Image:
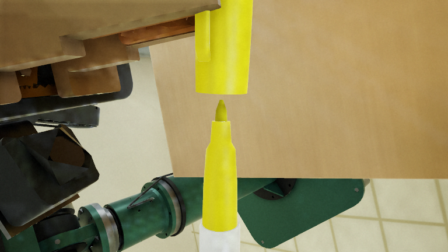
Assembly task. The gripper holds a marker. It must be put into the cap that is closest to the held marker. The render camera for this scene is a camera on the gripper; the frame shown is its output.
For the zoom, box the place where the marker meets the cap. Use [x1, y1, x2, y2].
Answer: [160, 70, 280, 190]
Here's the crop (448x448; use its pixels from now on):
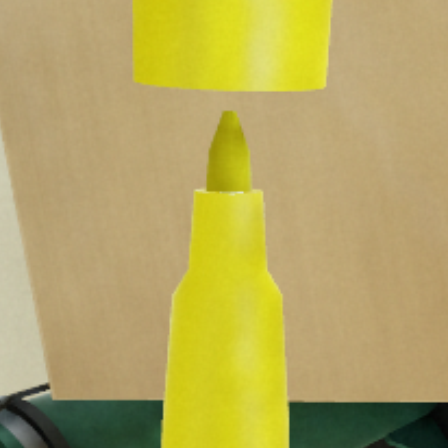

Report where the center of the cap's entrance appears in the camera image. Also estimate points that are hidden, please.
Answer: [229, 82]

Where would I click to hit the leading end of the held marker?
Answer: [229, 111]

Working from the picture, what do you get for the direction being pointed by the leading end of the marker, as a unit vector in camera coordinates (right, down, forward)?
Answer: [0.01, -0.99, -0.10]

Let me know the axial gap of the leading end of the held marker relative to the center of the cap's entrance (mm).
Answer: 2.5 mm

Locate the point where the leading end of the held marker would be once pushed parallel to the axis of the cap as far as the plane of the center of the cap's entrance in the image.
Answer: [230, 77]

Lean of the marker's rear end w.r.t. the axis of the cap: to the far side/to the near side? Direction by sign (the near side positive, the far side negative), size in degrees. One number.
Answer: 5

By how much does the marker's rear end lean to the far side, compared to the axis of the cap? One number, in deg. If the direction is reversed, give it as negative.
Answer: -5

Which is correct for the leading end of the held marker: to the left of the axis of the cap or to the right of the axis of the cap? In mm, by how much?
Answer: right, 0.1 mm
